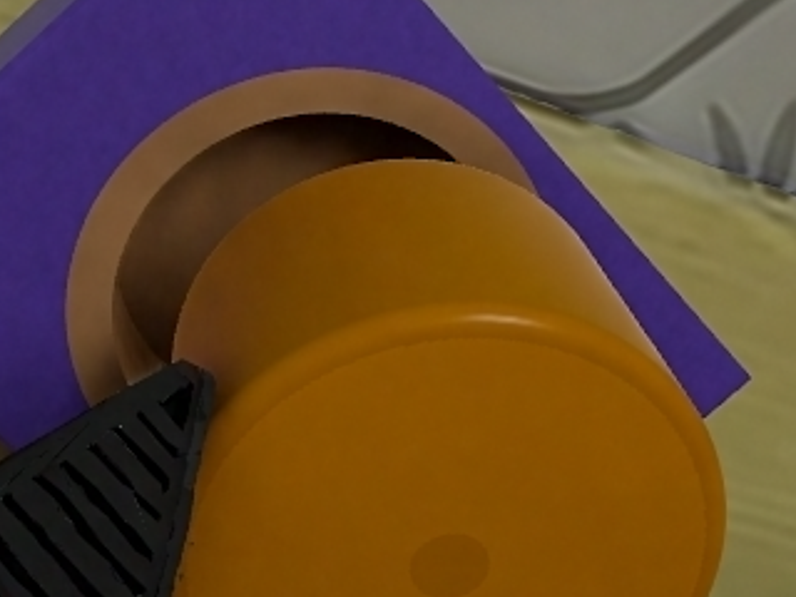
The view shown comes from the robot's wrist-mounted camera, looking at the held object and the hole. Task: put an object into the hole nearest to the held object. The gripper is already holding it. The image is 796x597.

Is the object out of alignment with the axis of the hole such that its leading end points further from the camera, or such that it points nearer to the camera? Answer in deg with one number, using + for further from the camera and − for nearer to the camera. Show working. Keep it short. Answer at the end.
If it were straight, the object would be seen about 30° from end-on
It's seen about 33° from end-on
Its rear end leans 33 - 30 = 3° further from the camera, so its leading end points nearer to the camera
Answer: -3
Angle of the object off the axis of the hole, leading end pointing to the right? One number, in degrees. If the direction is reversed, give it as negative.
5
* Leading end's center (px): [393, 356]
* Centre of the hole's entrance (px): [318, 308]
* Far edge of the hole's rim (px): [383, 470]
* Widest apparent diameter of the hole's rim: 407 px
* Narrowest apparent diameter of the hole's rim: 366 px
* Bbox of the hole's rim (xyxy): [111, 112, 514, 485]
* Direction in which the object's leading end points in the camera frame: [-0.08, -0.35, 0.93]
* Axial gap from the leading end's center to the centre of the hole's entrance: 19.6 mm
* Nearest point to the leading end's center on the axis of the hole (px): [341, 377]
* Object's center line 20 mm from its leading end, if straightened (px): [432, 444]
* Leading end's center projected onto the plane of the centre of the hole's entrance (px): [363, 290]
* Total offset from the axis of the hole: 6.8 mm
